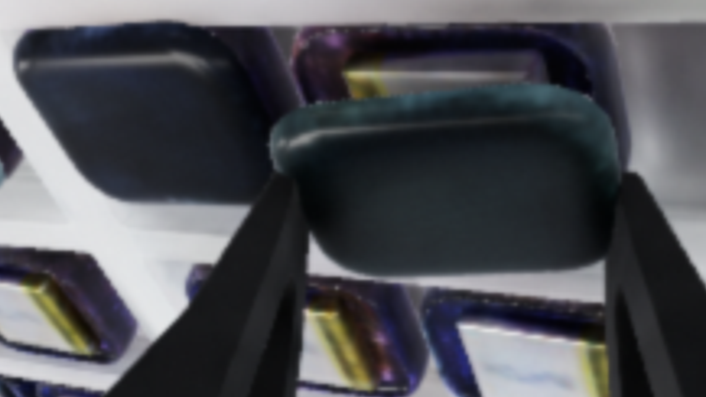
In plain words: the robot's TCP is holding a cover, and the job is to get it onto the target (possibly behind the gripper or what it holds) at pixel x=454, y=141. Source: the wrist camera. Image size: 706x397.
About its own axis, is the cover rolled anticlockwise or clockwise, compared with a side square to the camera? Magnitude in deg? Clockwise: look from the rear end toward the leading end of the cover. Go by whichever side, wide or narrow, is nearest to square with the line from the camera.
anticlockwise, 16.0°
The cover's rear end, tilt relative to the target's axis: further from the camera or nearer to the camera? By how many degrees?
further, 1.0°
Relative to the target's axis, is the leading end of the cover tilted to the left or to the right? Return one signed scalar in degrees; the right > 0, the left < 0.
-12.8
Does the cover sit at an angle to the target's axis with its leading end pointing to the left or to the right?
left
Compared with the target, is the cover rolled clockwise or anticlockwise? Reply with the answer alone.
clockwise
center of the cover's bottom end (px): [450, 187]
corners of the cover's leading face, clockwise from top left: [248, 108], [606, 74], [632, 258], [334, 271]
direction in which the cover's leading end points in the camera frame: [0.13, -0.79, 0.60]
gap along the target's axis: 8.6 mm
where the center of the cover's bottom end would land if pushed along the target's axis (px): [468, 145]
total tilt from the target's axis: 12.8°
